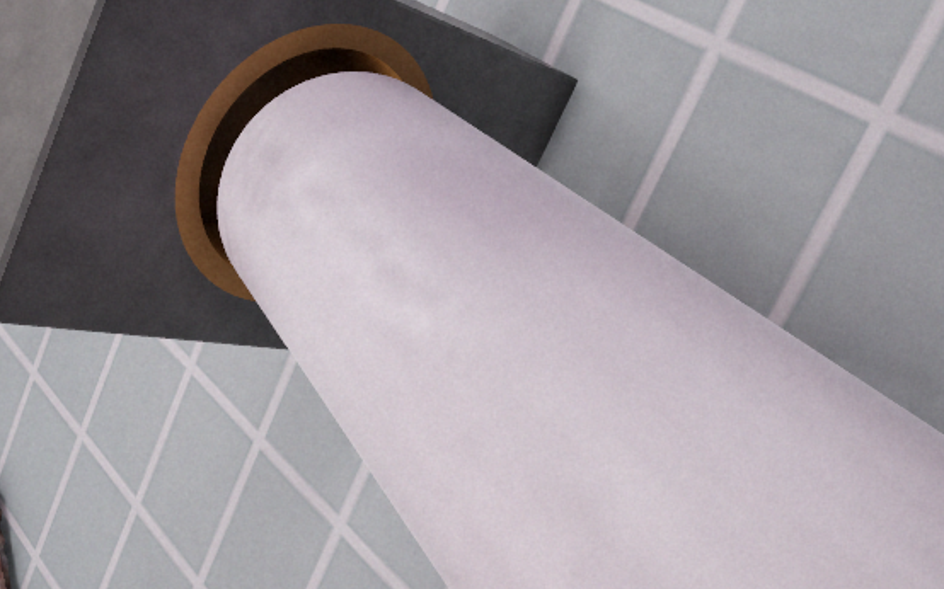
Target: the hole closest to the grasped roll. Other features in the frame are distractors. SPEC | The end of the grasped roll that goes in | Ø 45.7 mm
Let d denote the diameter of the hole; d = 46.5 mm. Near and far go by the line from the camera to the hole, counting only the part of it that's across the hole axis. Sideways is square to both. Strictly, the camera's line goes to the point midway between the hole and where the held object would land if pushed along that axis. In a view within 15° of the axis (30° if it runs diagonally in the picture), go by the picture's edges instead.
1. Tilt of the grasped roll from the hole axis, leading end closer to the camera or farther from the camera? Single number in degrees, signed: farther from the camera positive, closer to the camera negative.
16
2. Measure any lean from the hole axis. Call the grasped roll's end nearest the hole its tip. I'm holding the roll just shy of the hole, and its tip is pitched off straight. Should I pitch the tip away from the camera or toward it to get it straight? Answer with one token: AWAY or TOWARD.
TOWARD
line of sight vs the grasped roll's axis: 27°
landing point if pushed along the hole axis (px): (312, 172)
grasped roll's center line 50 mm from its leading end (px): (460, 310)
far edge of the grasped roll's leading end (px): (429, 263)
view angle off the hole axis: 41°
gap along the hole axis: 0.010 m
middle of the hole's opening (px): (316, 170)
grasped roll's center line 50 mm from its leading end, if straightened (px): (528, 335)
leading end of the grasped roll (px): (344, 196)
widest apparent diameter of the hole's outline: 255 px
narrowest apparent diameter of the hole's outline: 195 px
